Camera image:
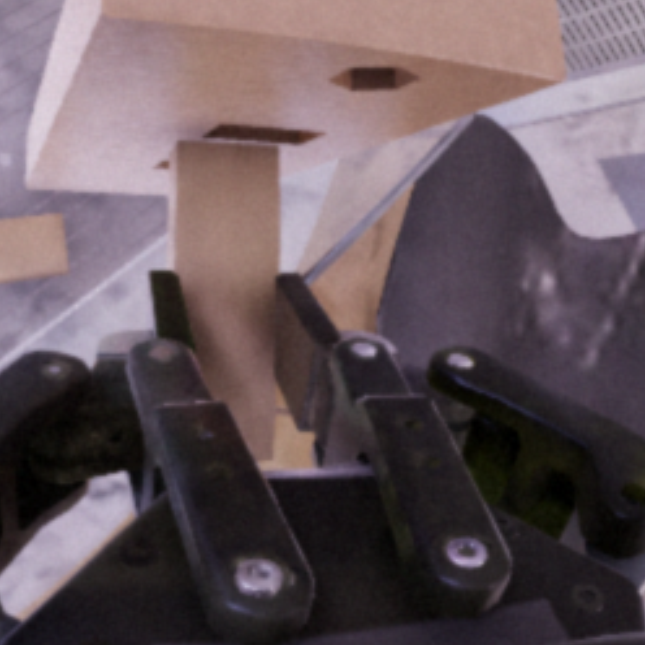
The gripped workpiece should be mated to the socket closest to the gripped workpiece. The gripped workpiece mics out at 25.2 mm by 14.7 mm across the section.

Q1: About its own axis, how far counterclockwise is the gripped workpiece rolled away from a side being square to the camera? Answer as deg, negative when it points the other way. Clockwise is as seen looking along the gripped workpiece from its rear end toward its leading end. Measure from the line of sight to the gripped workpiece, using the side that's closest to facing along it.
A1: -12
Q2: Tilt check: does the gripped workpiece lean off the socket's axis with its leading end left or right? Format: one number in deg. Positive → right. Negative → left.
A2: 0
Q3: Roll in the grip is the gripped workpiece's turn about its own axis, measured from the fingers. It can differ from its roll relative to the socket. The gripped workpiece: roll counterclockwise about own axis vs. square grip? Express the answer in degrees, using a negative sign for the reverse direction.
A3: -1
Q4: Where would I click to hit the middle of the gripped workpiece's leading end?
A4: (222, 148)
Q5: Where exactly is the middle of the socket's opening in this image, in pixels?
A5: (263, 134)
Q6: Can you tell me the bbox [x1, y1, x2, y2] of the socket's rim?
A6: [200, 123, 329, 144]
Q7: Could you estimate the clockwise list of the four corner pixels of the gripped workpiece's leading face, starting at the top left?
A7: (176, 139), (279, 144), (264, 157), (168, 152)
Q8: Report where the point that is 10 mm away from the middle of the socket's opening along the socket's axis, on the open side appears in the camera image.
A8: (263, 174)
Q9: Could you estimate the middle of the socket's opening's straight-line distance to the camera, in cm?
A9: 17.8 cm
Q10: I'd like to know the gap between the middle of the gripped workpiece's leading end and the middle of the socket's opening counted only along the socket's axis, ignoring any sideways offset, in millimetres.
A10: 4 mm
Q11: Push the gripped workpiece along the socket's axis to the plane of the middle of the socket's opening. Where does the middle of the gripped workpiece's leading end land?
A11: (222, 134)
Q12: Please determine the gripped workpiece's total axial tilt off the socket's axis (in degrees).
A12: 2 degrees
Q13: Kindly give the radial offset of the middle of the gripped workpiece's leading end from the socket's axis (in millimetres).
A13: 10 mm
